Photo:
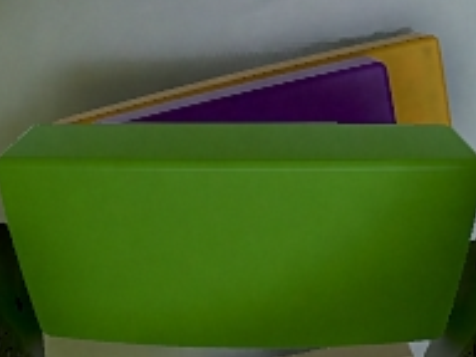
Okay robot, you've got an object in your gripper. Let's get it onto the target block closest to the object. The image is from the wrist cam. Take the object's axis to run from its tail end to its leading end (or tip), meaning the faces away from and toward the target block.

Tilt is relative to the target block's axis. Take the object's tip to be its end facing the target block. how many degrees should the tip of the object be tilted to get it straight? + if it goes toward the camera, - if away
-7.6°
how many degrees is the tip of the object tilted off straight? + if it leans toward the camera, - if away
+7.6°
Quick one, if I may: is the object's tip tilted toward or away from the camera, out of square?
Toward
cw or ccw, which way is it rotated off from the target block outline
cw
